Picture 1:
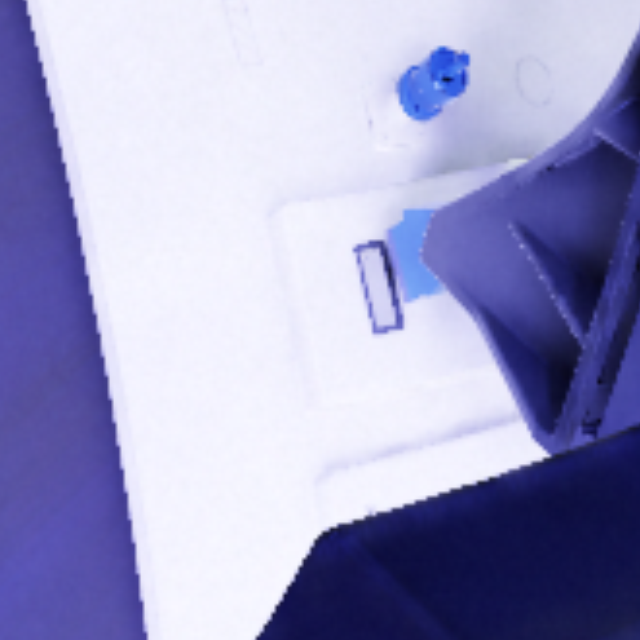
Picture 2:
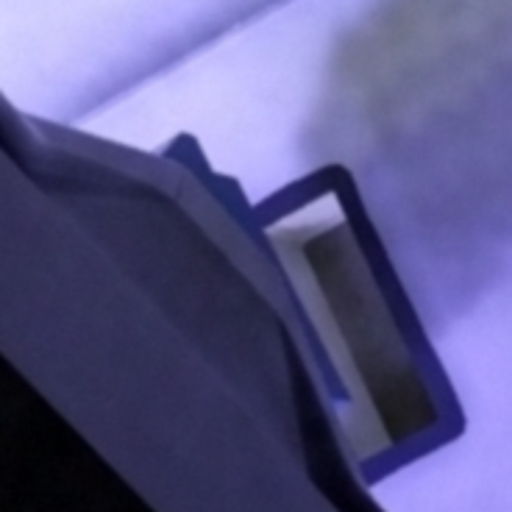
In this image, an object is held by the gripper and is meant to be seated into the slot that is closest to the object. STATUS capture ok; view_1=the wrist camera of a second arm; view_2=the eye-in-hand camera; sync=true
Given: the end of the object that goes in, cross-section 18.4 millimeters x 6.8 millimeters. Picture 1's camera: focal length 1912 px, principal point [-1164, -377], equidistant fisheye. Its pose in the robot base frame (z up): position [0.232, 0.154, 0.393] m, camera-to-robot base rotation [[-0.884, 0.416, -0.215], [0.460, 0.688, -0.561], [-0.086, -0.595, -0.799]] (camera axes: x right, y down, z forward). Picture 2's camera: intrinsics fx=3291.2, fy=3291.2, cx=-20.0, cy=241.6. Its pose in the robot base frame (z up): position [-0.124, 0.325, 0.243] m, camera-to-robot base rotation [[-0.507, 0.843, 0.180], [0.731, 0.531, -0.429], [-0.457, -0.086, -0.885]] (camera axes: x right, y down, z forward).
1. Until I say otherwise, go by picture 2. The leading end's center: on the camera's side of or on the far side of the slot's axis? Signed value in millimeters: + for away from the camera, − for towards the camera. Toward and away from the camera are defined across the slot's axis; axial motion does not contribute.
+2
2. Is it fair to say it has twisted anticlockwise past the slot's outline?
Yes
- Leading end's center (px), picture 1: [404, 265]
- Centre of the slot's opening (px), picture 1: [379, 286]
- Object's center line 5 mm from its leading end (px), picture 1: [416, 257]
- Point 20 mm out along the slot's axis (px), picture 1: [426, 257]
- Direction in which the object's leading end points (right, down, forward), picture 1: [0.08, 0.59, 0.80]
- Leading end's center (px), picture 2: [255, 311]
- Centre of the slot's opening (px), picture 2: [343, 325]
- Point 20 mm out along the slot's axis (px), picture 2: [238, 306]
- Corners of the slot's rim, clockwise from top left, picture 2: [248, 232], [332, 185], [441, 420], [353, 465]
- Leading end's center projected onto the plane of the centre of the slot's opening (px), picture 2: [322, 323]
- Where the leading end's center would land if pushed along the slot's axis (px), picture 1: [374, 284]
